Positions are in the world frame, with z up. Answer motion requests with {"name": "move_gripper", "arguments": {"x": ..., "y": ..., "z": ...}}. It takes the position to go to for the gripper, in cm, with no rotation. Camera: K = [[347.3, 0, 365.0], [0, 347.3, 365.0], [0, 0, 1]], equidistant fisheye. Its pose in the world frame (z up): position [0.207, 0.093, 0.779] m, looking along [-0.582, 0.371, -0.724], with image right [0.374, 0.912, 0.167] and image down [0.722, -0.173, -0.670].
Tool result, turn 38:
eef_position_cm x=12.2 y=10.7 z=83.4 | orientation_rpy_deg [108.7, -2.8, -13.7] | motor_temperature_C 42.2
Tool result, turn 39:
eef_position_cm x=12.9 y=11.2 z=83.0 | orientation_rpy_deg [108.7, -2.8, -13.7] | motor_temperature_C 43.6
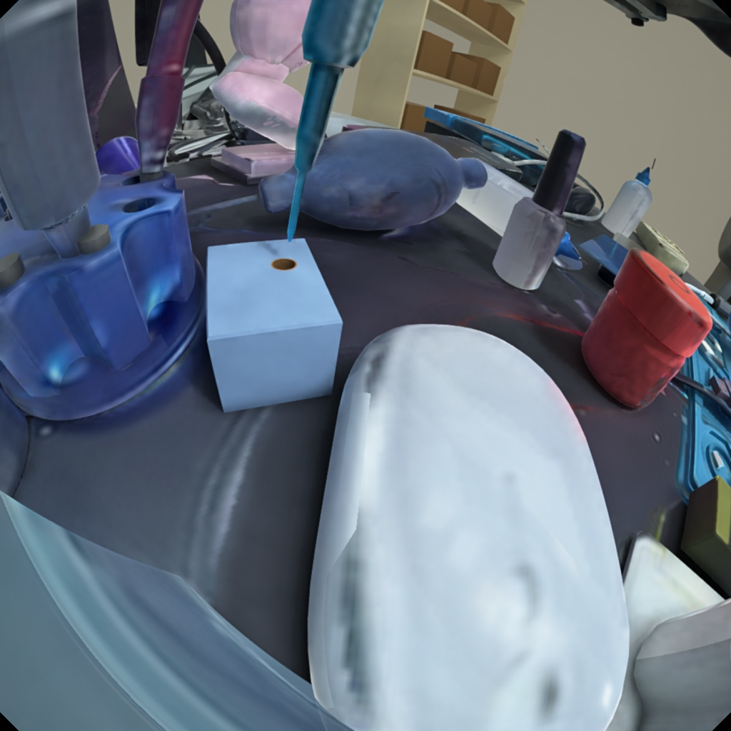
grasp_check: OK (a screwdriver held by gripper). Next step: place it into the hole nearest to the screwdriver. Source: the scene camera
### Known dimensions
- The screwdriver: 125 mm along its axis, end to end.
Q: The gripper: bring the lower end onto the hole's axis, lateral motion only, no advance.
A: {"name": "move_gripper", "arguments": {"x": 13.1, "y": 11.1, "z": 83.0}}
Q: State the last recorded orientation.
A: [108.7, -2.8, -13.7]
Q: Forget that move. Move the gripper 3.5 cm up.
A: {"name": "move_gripper", "arguments": {"x": 12.9, "y": 11.2, "z": 86.5}}
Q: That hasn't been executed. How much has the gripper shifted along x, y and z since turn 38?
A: x=0.7 y=0.5 z=-0.4
